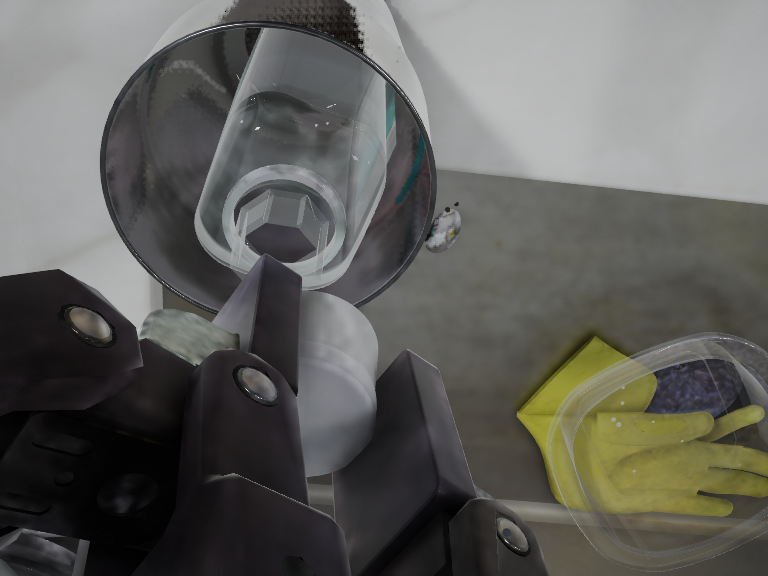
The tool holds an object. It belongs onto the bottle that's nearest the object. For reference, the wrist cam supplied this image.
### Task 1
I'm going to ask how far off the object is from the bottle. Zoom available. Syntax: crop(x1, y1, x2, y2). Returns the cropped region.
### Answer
crop(140, 200, 450, 510)
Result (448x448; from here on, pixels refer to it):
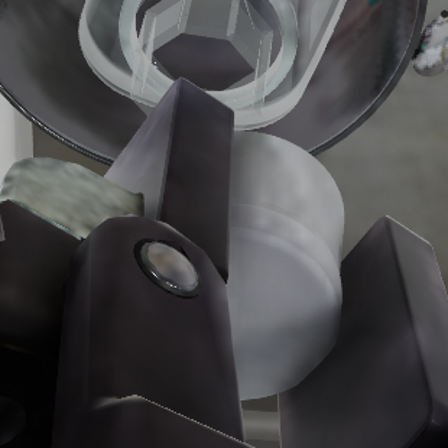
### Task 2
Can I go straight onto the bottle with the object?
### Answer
Not yet. Shift the object 7.8 mm left and 3.7 mm toward the camera. Then push it straight on.
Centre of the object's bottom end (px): [244, 213]
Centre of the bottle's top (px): [198, 84]
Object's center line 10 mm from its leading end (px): [236, 267]
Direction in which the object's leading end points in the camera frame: [0.02, -0.54, 0.84]
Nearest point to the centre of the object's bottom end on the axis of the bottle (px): [180, 177]
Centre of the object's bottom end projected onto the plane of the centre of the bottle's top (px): [255, 118]
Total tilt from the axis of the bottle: 1°
